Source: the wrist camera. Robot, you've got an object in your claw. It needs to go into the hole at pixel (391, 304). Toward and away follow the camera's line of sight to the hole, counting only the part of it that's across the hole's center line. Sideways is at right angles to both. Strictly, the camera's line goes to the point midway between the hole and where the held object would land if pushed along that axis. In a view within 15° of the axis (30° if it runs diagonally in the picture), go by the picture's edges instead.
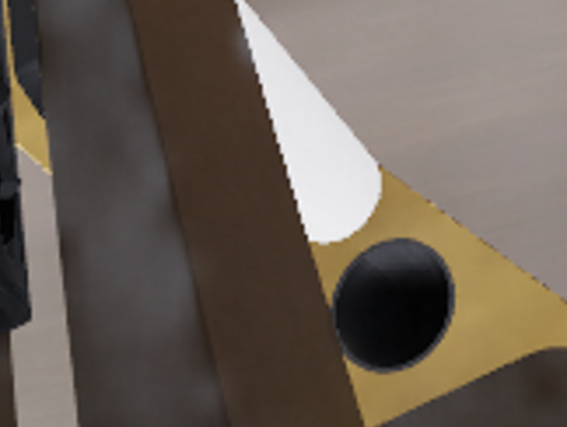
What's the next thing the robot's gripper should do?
Swing the object's back end 4 deg down in the image and 7 deg toward the camera, pivoting on its leading end. Shift the object 4.3 mm down in the image and 10.1 mm toward the camera. Then push it straight in.
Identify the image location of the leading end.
(336, 197)
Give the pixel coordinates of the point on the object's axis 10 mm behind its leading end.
(295, 149)
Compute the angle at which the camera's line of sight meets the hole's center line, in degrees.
31 deg
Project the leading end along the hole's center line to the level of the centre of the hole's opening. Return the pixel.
(358, 218)
